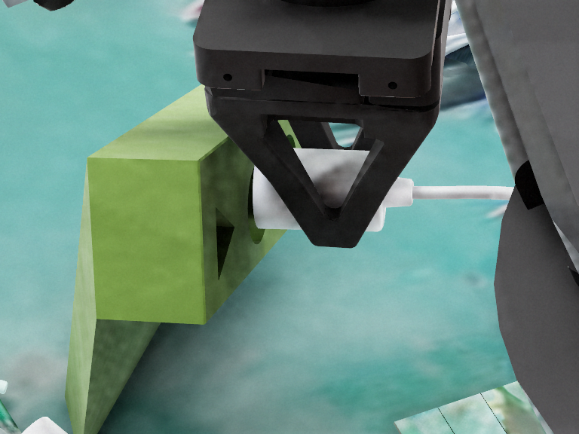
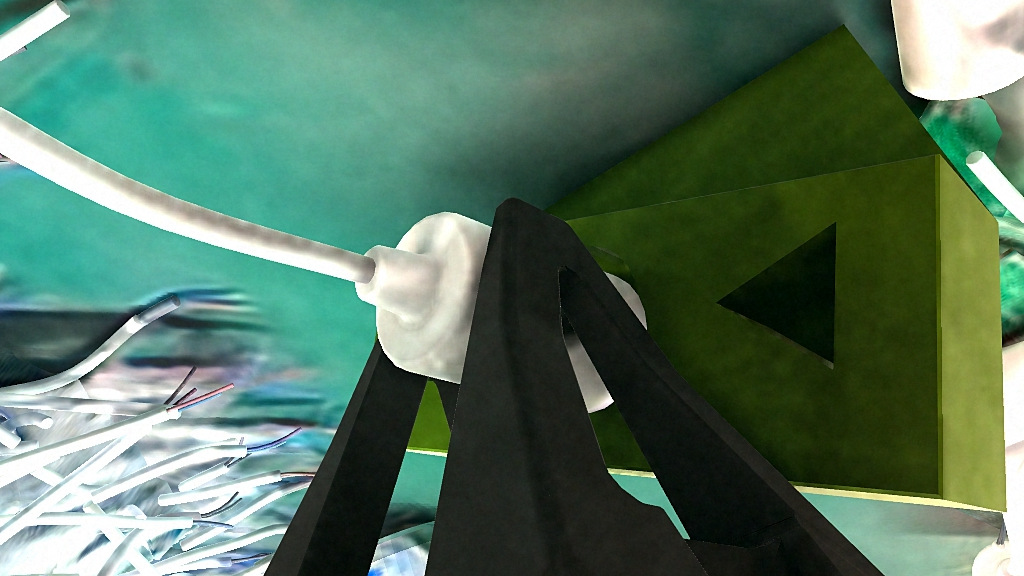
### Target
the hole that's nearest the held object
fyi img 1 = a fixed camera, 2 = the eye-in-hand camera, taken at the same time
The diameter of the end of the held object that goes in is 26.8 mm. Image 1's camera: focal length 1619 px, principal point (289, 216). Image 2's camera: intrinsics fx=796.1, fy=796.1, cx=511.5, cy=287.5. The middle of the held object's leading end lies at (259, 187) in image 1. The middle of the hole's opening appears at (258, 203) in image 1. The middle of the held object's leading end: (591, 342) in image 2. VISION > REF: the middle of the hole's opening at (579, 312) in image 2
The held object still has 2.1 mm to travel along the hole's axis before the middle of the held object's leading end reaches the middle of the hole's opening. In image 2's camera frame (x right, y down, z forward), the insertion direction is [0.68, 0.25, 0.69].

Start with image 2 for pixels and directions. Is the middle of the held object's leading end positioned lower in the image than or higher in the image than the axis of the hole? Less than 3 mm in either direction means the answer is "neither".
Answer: lower
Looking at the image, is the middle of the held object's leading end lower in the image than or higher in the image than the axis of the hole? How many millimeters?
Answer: lower, 5 mm
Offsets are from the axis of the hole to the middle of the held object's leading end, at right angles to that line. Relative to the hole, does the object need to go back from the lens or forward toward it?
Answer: Back from the lens, 7 mm.
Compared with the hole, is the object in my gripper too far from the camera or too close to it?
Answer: It's too close to the camera.
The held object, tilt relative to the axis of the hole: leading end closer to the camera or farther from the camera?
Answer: closer
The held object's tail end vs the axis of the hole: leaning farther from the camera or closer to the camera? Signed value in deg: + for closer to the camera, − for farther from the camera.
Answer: -5
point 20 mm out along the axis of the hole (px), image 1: (316, 205)
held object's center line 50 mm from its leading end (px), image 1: (411, 192)
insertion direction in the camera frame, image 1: [-0.97, -0.04, 0.23]
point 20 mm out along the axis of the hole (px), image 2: (511, 288)
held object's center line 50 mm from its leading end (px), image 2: (370, 272)
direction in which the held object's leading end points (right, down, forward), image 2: [0.73, 0.26, 0.63]
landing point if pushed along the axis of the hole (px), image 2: (598, 345)
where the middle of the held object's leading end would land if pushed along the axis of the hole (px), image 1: (253, 187)
